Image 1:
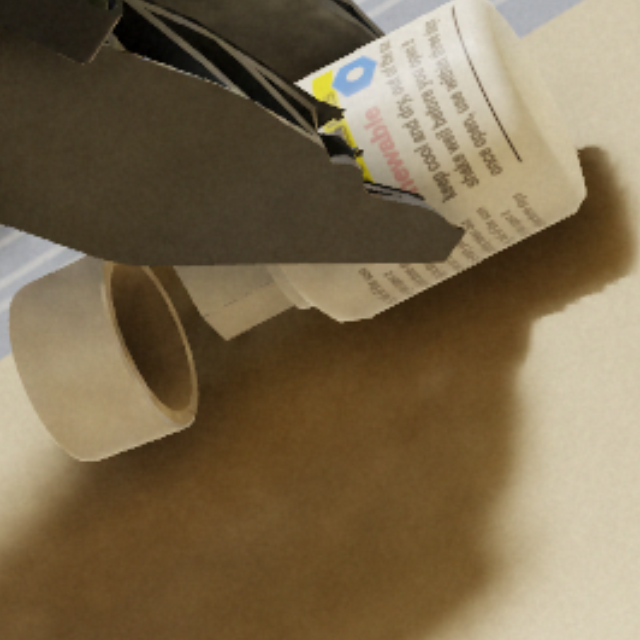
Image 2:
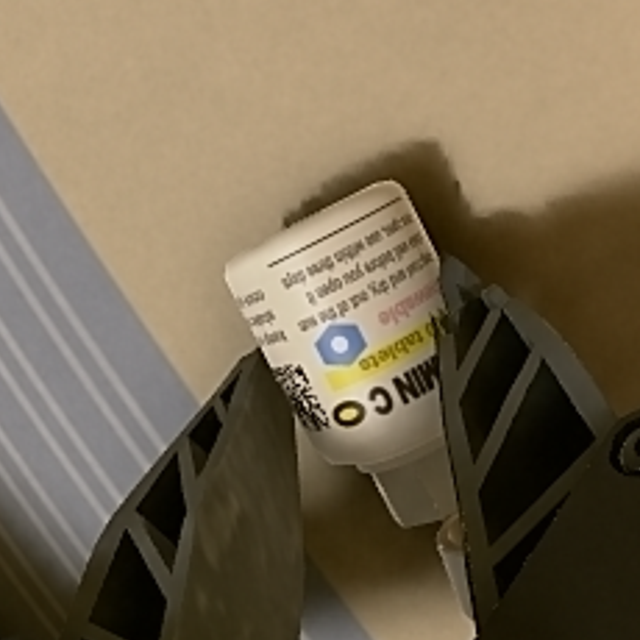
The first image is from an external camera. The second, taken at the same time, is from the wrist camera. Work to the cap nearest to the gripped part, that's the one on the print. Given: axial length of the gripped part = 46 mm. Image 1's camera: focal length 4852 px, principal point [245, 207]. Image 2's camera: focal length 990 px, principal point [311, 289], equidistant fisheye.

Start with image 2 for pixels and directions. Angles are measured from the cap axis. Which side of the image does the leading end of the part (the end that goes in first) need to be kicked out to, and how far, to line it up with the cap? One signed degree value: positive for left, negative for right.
8°
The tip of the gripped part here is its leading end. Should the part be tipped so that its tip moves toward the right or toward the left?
Its tip should move toward the left.
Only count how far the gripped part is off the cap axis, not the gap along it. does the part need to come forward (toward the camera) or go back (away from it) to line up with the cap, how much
forward, 1 mm
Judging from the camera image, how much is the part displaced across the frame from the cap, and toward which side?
8 mm toward the left
